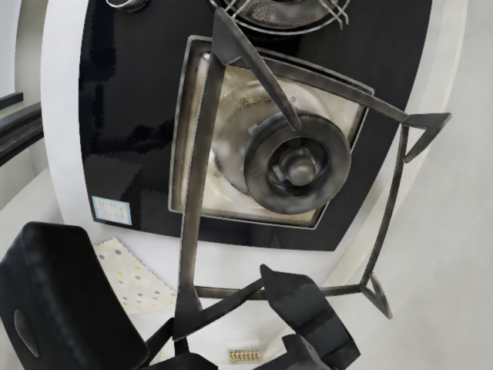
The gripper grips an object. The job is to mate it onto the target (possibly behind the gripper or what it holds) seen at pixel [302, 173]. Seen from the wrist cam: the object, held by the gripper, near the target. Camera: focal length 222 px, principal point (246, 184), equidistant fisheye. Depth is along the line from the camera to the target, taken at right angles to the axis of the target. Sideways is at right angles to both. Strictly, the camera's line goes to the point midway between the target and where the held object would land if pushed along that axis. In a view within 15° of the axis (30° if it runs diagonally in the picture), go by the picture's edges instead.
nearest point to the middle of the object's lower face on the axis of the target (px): (317, 197)
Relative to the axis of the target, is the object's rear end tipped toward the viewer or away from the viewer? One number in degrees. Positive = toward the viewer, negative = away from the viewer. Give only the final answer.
13
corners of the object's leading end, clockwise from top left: (212, 46), (409, 115), (363, 291), (177, 294)
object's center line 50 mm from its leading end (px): (345, 216)
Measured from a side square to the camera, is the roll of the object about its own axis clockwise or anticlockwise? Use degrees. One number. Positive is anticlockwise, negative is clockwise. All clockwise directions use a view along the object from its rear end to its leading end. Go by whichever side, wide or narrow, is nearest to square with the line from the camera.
18
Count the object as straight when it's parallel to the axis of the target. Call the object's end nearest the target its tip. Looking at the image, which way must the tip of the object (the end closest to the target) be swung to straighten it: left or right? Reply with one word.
right
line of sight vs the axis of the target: 34°
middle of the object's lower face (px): (314, 199)
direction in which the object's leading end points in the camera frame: [-0.18, -0.19, 0.97]
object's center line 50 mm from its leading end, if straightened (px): (334, 237)
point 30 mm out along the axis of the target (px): (311, 188)
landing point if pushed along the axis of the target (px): (300, 174)
